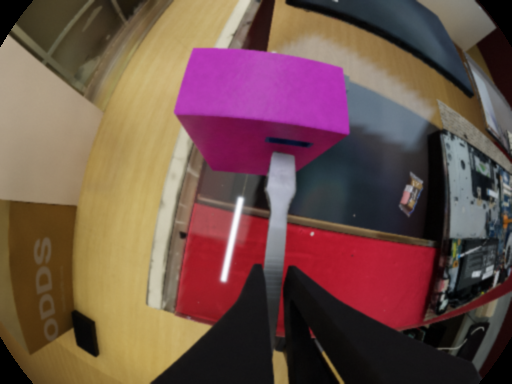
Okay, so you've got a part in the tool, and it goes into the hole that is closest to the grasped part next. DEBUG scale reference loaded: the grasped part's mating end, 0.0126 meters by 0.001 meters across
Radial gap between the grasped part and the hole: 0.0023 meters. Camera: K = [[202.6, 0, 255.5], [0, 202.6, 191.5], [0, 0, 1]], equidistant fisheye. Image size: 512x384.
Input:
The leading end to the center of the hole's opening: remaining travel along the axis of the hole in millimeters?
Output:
2.3 mm
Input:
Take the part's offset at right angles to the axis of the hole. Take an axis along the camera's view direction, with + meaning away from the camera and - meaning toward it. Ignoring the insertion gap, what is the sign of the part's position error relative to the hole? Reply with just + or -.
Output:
+
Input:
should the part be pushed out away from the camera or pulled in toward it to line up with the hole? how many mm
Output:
pulled in toward the camera, 6.5 mm
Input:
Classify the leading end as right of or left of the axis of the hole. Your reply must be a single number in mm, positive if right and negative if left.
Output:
-2.2
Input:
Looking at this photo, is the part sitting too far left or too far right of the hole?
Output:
It's sitting too far left.
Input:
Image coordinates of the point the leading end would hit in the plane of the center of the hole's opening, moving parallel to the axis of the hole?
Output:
(283, 147)
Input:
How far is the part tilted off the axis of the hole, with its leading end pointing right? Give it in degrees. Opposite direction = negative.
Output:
0
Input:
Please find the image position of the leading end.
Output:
(283, 151)
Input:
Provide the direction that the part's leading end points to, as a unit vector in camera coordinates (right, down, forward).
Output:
[0.09, -0.99, 0.11]
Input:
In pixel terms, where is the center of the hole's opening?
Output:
(289, 142)
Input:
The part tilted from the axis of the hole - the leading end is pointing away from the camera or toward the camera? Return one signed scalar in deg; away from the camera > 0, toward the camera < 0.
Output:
+1
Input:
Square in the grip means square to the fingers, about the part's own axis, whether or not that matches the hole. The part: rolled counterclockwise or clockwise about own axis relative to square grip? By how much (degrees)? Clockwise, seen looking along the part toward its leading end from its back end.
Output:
0°
